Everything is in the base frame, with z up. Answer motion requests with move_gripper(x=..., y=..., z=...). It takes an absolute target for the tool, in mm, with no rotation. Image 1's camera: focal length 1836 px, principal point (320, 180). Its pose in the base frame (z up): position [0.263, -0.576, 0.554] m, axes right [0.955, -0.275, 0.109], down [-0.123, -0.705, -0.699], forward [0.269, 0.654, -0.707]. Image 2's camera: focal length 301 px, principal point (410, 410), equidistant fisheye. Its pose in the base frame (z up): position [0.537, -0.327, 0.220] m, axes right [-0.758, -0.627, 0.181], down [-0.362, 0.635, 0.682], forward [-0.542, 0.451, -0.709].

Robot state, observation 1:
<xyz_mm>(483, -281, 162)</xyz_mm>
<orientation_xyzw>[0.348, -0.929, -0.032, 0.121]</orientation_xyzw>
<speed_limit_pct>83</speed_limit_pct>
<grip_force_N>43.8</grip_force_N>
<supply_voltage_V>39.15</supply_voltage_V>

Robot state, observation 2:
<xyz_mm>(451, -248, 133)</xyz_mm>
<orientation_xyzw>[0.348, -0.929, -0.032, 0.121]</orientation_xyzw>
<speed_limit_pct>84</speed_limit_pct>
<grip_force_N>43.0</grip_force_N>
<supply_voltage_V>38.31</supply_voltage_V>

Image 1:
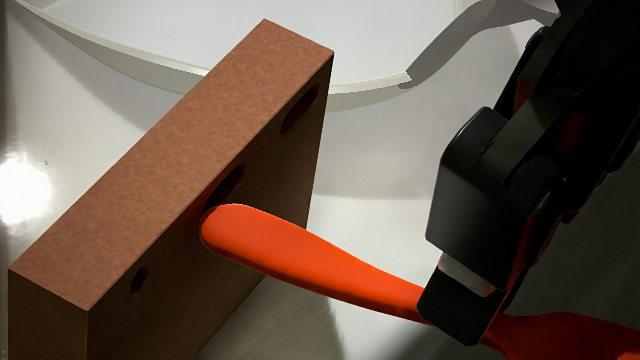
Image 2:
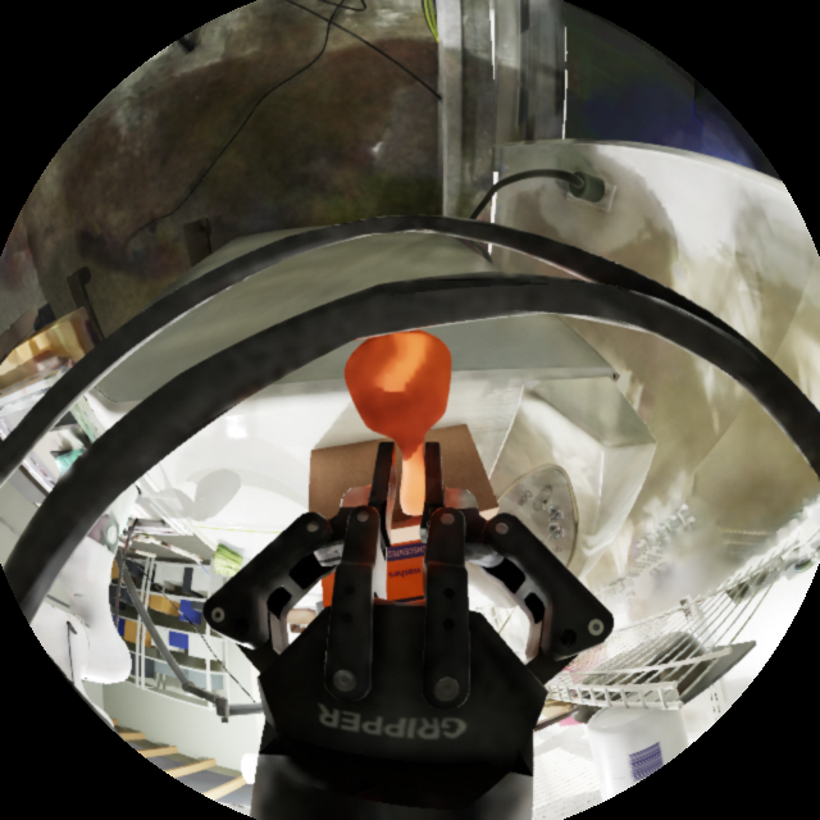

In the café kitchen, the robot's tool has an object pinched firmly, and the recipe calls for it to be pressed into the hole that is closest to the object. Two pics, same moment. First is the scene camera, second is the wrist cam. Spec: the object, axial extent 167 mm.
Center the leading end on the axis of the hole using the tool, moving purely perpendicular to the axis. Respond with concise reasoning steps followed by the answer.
Now at (451, -248, 133)
Move by (12, 11, -1)
x: 451 + 12 = 463
y: -248 + 11 = -237
z: 133 - 1 = 132
So: move_gripper(x=463, y=-237, z=132)
